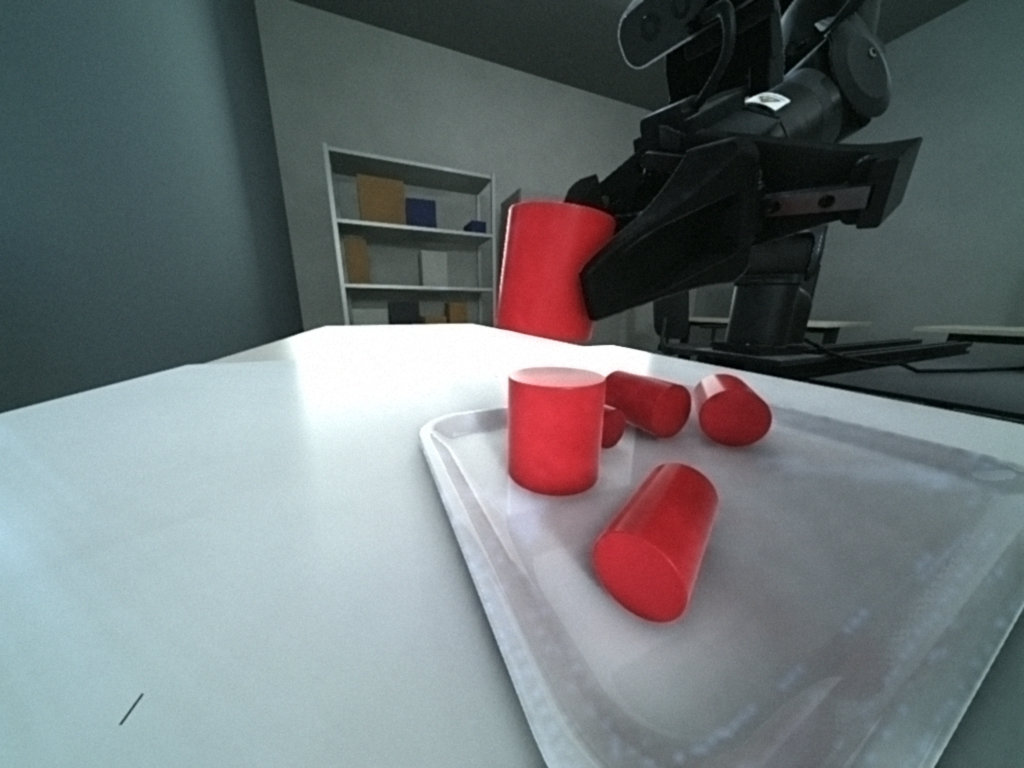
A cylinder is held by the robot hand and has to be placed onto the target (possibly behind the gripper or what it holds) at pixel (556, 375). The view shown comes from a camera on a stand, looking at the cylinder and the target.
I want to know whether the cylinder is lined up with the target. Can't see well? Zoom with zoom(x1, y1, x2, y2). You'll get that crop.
zoom(440, 180, 740, 480)
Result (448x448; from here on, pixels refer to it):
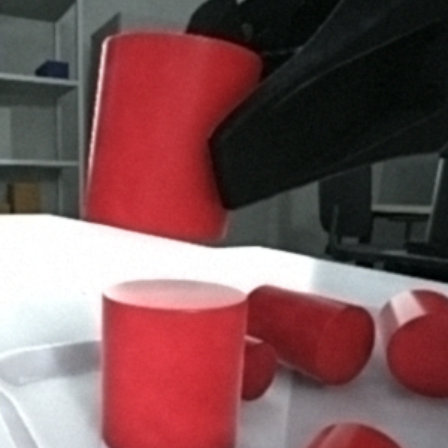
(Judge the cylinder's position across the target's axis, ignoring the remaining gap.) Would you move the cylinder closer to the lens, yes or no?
Yes
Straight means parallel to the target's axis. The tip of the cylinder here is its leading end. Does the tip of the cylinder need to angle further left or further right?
Further right
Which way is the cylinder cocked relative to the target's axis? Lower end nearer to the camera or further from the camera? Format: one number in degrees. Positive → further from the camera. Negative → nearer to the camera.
3
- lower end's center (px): (153, 225)
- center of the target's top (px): (173, 291)
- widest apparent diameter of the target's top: 148 px
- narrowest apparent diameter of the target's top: 31 px
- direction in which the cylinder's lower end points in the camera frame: [-0.14, 0.94, 0.31]
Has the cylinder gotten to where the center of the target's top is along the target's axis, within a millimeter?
no
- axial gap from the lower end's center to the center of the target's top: 19.6 mm
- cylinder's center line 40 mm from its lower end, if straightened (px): (157, 89)
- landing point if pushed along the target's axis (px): (151, 285)
